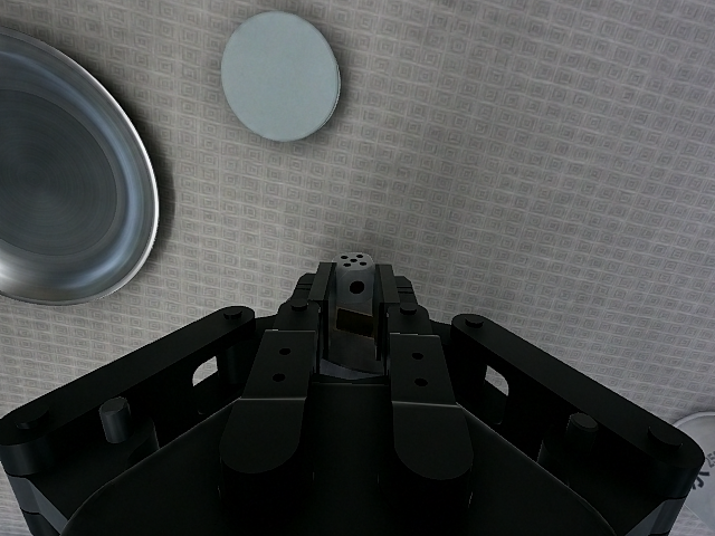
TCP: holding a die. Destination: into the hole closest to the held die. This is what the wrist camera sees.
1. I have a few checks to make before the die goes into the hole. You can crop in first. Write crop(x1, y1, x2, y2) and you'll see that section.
crop(280, 230, 410, 360)
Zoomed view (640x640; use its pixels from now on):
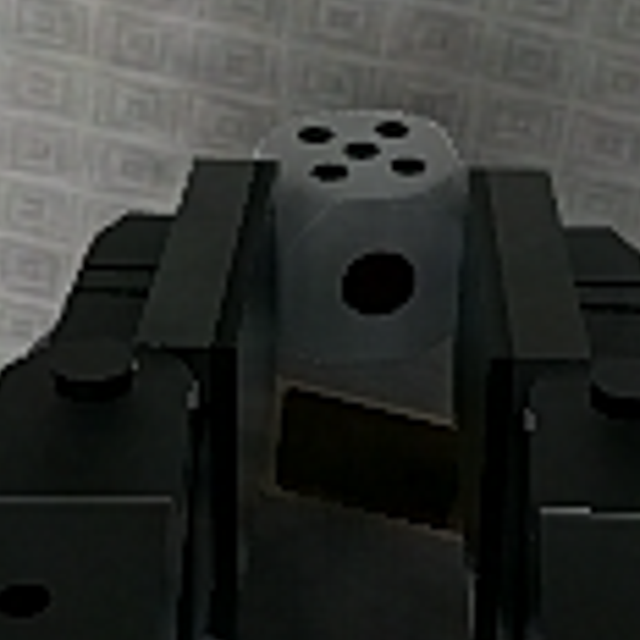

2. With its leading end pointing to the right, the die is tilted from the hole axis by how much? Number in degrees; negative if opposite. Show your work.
Leading end at (358, 316)
10 mm back along its center line: (360, 217)
If it were straight, that would be at (389, 215)
The difference has a component of 27.2 px to the left
At about 11.71 px/mm, that's 27.2 / 11.71 = 2.3 mm
Its back end leans asin(2.3 / 10) = 13° that way, so its leading end points to the right
Final answer: 13

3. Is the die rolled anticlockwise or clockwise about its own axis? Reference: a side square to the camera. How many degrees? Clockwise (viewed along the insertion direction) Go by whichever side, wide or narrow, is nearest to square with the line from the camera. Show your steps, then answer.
Across its leading end, its midline runs from (265, 324) to (448, 307)
Square to the camera, that would run from (264, 314) to (451, 318)
So it's rolled about 12° anticlockwise
Final answer: anticlockwise, 12°

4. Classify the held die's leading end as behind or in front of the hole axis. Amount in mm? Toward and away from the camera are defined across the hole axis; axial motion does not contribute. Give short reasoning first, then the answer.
Leading end at (358, 316), hole at (381, 459)
Gap along the axis ≈ 12.0 mm
Pushed straight in, it lands at (321, 431)
Its miss has a component of 7.8 px away from the viewer
Scale that way ≈ 5.51 px/mm
Offset = 7.8 / 5.51 = 1.4 mm
Final answer: behind, 1.4 mm

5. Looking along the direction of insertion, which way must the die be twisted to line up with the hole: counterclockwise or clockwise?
clockwise

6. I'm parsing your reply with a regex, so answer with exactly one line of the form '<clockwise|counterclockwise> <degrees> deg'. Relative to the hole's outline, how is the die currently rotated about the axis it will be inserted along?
counterclockwise 13 deg

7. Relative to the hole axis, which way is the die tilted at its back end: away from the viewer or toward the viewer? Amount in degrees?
toward, 9°

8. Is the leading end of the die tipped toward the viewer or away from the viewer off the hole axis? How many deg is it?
away, 9°

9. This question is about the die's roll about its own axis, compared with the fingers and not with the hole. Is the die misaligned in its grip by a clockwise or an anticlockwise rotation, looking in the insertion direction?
Anticlockwise

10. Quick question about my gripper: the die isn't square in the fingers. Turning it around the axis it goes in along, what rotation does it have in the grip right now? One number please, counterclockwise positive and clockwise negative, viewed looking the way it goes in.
13°

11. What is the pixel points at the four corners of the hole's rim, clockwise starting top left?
(284, 384), (476, 433), (486, 540), (274, 488)

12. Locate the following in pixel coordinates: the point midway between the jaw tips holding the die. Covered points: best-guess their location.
(367, 307)

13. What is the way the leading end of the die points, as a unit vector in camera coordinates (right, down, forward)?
[-0.02, 0.87, 0.49]

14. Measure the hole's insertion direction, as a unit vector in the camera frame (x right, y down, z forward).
[-0.27, 0.89, 0.37]
